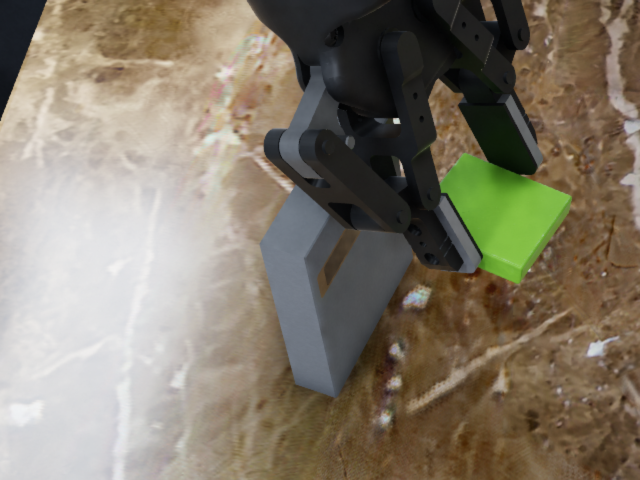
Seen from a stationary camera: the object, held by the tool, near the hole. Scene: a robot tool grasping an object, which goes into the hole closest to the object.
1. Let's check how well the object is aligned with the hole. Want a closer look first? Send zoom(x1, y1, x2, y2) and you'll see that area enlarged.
zoom(290, 30, 630, 370)
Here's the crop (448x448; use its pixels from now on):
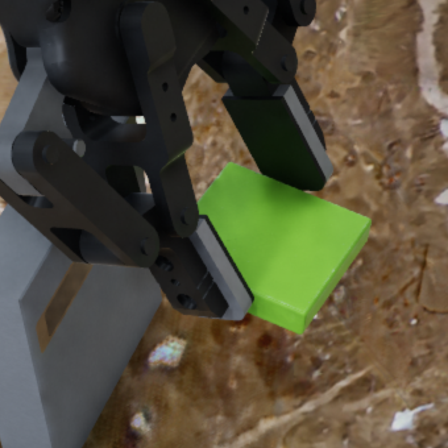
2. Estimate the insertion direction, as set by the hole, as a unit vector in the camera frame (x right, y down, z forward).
[-0.89, -0.27, 0.36]
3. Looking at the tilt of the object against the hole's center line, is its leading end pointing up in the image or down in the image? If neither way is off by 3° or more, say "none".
up
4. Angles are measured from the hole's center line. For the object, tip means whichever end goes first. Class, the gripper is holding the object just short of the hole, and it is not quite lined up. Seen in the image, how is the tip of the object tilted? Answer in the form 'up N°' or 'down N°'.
up 7°
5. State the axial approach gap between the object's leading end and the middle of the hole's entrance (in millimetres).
24.9 mm
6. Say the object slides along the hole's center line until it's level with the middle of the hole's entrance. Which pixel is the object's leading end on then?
(118, 194)
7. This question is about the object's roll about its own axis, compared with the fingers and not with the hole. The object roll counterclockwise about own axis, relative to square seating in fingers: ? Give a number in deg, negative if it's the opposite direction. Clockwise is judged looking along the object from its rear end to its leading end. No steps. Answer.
-11
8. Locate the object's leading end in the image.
(192, 215)
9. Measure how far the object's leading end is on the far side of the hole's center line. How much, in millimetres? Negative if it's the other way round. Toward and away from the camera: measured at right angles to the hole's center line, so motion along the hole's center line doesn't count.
12.7
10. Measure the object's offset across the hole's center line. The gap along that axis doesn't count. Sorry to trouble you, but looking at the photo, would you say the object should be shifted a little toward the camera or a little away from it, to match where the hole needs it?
toward
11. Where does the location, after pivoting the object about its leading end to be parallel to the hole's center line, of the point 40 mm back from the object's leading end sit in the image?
(315, 250)
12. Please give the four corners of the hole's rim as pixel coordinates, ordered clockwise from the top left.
(115, 190), (119, 215), (49, 338), (44, 314)
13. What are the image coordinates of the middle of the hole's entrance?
(83, 263)
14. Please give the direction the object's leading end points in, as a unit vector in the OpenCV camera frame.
[-0.87, -0.39, 0.32]
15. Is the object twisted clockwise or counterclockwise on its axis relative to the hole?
clockwise
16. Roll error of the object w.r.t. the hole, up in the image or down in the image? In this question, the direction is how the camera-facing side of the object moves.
up
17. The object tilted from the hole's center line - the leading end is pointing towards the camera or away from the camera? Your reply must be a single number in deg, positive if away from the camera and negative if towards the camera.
-3
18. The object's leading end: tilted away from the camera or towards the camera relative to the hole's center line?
towards
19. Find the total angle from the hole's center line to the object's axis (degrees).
7°
